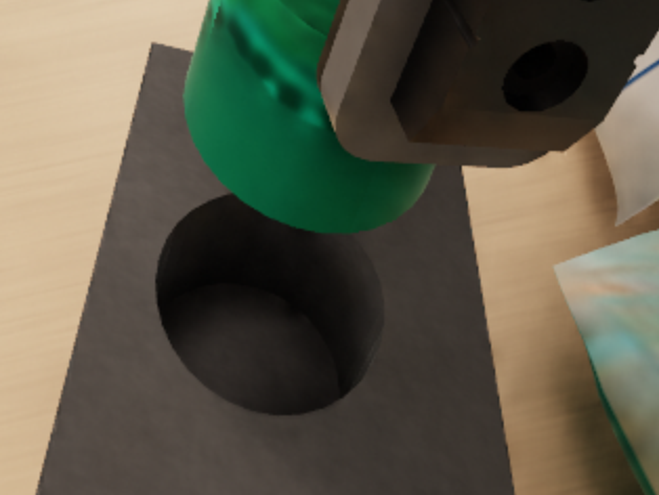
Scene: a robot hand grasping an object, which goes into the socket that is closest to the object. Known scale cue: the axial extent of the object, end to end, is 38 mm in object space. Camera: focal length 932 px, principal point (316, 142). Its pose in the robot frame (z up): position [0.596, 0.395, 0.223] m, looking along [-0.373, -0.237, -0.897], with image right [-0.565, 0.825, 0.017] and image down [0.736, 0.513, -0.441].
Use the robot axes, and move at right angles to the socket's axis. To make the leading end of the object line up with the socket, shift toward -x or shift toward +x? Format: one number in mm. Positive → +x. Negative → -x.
-3.2

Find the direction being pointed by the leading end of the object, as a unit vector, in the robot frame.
[0.46, 0.01, -0.89]

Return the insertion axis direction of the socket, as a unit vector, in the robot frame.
[0.46, 0.00, -0.89]

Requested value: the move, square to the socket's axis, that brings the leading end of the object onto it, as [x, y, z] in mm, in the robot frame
[-3.2, 2.1, -1.7]

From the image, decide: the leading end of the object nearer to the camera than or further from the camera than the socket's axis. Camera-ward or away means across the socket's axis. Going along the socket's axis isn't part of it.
Nearer

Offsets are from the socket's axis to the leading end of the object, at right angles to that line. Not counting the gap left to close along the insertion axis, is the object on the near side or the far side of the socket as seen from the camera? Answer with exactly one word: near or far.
near

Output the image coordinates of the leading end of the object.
(312, 119)

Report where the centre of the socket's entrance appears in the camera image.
(273, 291)

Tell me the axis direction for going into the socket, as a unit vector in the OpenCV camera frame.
[-0.28, 0.73, 0.62]

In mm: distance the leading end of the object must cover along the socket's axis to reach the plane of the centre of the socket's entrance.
32.1 mm

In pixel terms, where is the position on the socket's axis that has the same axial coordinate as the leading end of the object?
(343, 114)

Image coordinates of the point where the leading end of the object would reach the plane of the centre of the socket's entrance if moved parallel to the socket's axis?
(246, 298)
